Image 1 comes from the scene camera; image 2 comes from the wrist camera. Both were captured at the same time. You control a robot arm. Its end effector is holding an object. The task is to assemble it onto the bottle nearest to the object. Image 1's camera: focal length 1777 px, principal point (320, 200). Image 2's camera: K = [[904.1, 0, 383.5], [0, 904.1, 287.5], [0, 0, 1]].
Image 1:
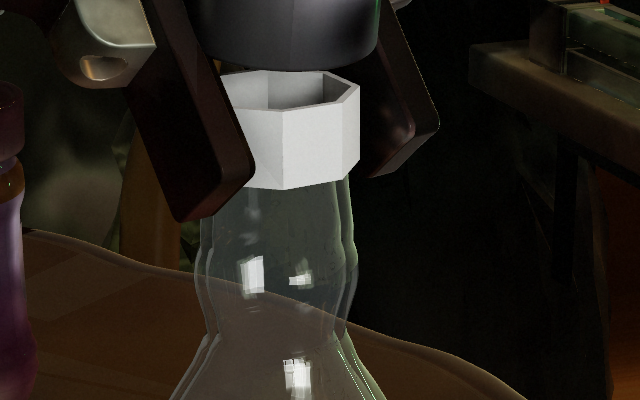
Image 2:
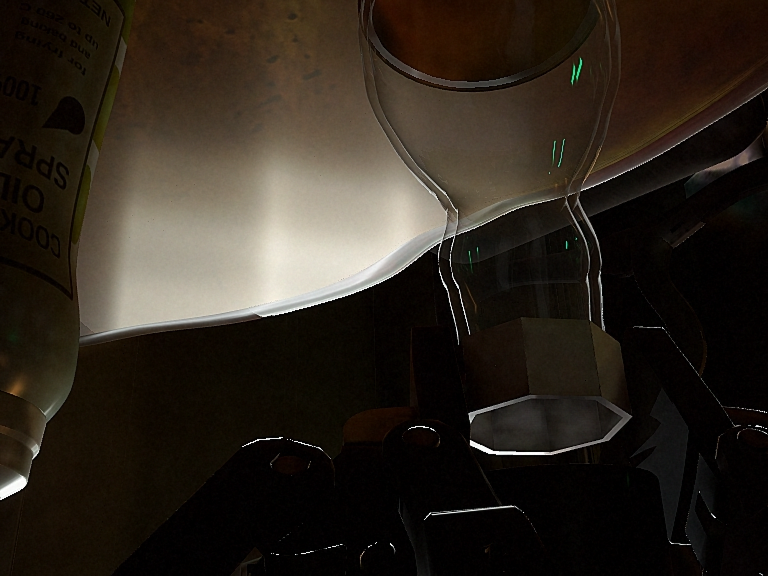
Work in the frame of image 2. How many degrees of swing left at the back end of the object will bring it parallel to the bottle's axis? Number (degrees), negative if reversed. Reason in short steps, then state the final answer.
Leading end at (550, 481)
10 mm back along its center line: (555, 543)
If it were straight, that would be at (557, 542)
The difference has a component of 1.9 px left
At about 6.25 px/mm, that's 1.9 / 6.25 = 0.3 mm
Its back end leans asin(0.3 / 10) = 2° that way, so its leading end points right
Final answer: -2
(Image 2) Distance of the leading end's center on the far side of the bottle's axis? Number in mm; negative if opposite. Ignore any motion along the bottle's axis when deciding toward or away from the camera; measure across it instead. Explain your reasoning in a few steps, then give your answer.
Image 2: leading end at (550, 481), bottle at (541, 427)
Image 1: leading end at (277, 36), bottle at (274, 88)
Let g be the gap along the axis, d the offset away from image 2's camera, and s the offset to the right in image 2
s ≈ 0.2 mm
In image 2 it looks 9.1 mm out along the axis: 0.94 g + 0.34 d = 9.1
In image 1 it looks 0.7 mm across the axis (right is positive): 0.72 d + 0.7 s = 0.7
Solving: g = 9.4 mm, d = 0.8 mm
Final answer: 0.8
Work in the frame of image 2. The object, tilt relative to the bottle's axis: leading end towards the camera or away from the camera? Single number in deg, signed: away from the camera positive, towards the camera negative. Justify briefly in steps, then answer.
If it were straight, the object would be seen about 73° from end-on
It's seen about 81° from end-on
Its back end leans 81 - 73 = 8° away from the camera, so its leading end points towards the camera
Final answer: -8
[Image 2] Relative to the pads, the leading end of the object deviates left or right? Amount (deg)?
Left, 1°
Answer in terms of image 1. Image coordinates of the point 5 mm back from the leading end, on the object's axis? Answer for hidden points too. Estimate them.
(279, 9)
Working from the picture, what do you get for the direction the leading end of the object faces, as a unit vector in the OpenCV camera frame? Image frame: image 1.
[-0.07, 0.90, 0.42]
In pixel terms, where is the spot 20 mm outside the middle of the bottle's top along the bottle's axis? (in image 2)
(556, 545)
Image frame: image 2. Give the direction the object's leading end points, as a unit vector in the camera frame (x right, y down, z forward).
[-0.02, -0.93, 0.37]
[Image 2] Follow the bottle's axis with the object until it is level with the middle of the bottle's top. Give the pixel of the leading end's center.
(543, 428)
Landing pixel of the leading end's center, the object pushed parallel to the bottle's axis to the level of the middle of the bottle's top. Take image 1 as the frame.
(278, 88)
